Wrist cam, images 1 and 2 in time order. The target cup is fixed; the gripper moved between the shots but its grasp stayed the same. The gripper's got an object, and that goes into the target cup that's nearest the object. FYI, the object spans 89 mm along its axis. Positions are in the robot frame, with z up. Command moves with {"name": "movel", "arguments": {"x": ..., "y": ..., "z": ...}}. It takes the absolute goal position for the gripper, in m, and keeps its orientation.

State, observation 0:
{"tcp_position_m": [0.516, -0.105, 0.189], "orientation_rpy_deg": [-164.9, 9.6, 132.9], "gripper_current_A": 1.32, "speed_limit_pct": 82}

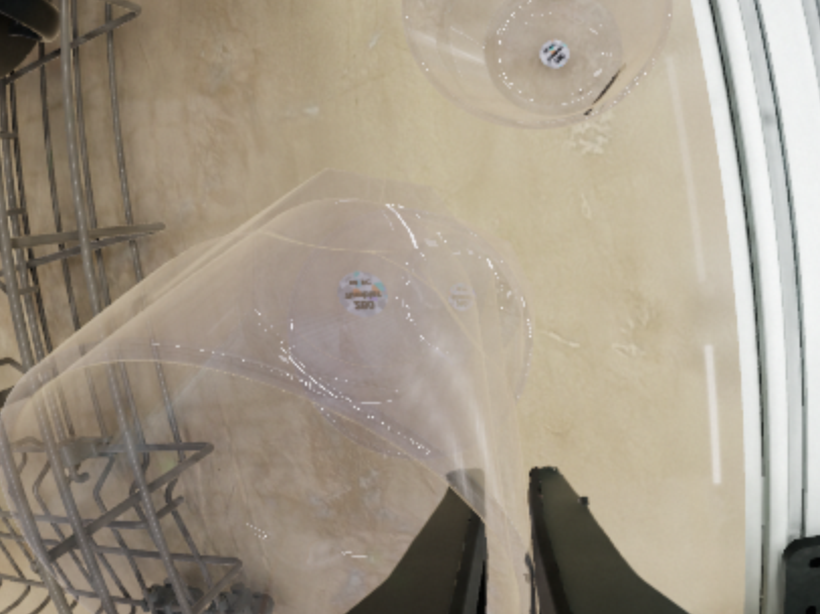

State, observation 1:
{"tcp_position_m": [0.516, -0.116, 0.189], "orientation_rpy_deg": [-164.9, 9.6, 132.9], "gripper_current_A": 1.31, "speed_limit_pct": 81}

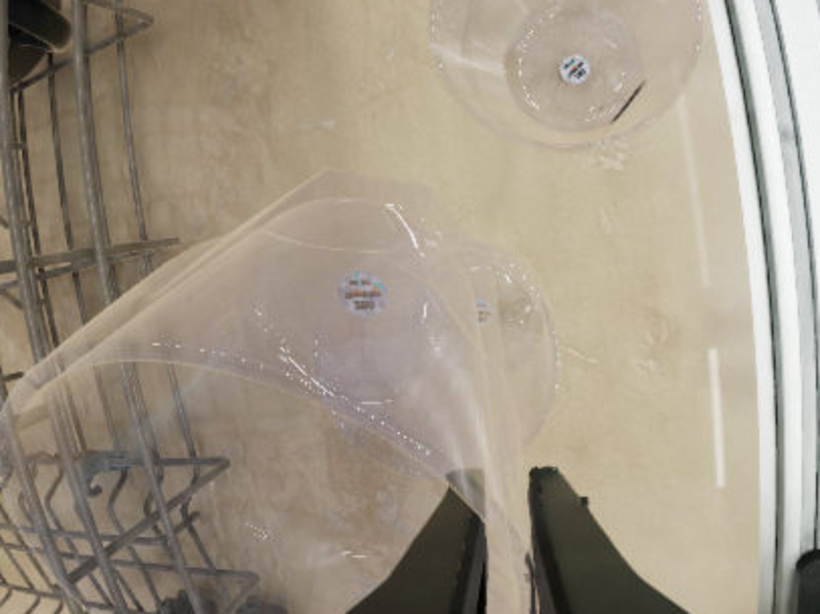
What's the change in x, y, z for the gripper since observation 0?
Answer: [0.000, -0.011, 0.000]
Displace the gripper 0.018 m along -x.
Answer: {"name": "movel", "arguments": {"x": 0.498, "y": -0.116, "z": 0.189}}
